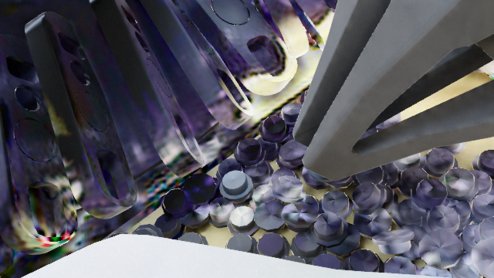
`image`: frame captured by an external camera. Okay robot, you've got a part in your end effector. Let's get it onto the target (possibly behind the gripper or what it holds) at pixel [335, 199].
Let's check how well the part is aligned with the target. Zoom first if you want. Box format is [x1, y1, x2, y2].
[290, 120, 390, 220]
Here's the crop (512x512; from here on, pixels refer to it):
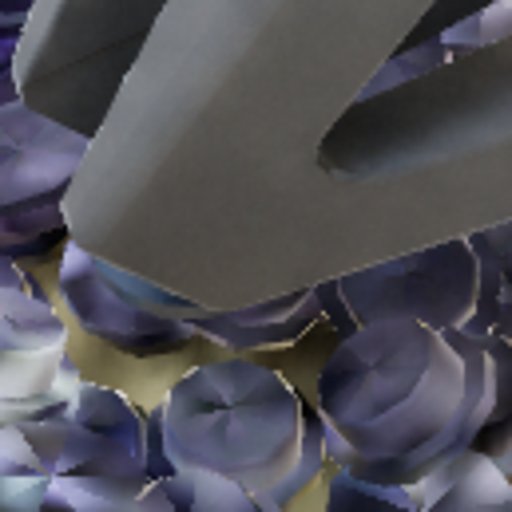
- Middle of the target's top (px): [230, 408]
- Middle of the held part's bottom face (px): [188, 242]
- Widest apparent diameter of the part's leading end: 200 px
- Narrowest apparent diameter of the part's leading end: 148 px
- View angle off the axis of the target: 37 degrees
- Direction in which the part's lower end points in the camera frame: [0.15, 0.70, 0.70]
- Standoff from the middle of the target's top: 18.4 mm
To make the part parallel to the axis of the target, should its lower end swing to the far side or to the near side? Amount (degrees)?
0 degrees
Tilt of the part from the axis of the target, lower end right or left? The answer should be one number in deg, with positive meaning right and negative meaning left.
-2
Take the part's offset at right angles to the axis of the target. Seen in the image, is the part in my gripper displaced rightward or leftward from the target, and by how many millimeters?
Leftward, 1.6 mm
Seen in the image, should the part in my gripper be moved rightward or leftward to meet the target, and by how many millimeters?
Rightward, 1.6 mm
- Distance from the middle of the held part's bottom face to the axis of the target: 1.6 mm
